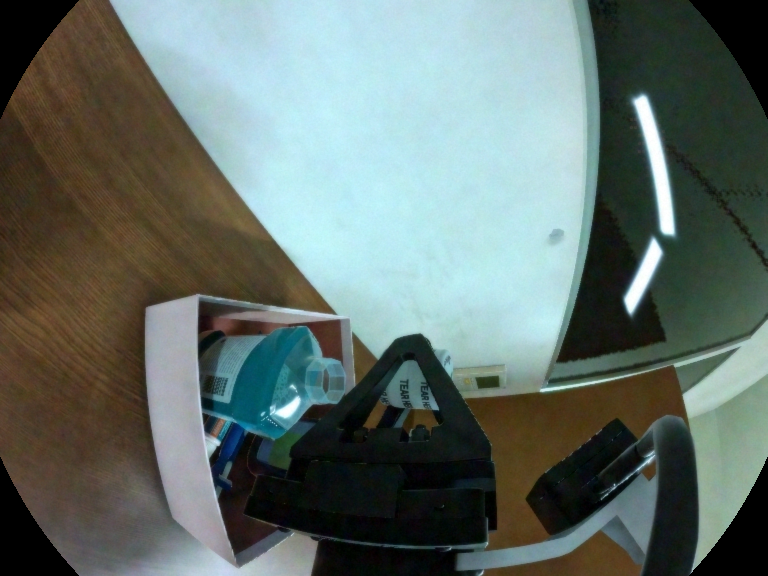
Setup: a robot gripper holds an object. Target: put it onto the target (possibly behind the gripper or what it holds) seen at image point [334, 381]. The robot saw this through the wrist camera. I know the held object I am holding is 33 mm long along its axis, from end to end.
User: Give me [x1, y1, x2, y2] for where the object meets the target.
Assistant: [270, 280, 460, 470]
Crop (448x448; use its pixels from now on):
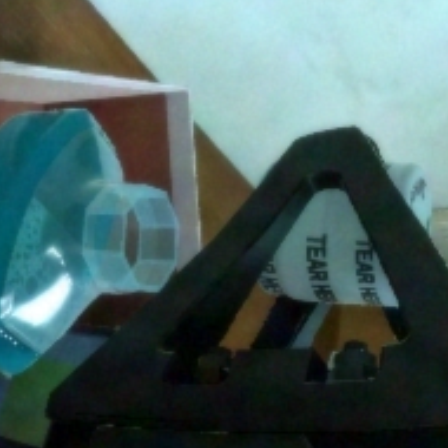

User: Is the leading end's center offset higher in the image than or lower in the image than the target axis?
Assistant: higher

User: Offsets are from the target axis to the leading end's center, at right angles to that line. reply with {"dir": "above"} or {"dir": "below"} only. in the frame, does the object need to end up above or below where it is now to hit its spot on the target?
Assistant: {"dir": "below"}

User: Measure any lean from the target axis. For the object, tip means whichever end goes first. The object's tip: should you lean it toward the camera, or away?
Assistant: toward

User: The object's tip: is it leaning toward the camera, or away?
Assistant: away

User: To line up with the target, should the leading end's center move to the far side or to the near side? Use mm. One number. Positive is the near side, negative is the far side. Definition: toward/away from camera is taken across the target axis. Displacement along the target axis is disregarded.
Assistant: 8

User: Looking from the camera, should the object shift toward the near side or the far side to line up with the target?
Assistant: Near side

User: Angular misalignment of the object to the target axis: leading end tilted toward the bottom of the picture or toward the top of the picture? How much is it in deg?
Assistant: up, 5.4°

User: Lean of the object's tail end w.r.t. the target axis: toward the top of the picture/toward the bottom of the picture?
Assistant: down
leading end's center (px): x=277, y=225
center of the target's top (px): x=151, y=239
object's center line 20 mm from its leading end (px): x=361, y=232
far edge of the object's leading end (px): x=303, y=226
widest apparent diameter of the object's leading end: 138 px
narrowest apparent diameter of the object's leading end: 58 px
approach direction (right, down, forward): [-0.92, 0.13, 0.36]
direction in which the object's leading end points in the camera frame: [-0.90, 0.05, 0.43]
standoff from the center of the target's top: 28 mm
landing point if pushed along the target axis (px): x=168, y=225
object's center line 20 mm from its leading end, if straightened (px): x=362, y=223
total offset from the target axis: 8 mm
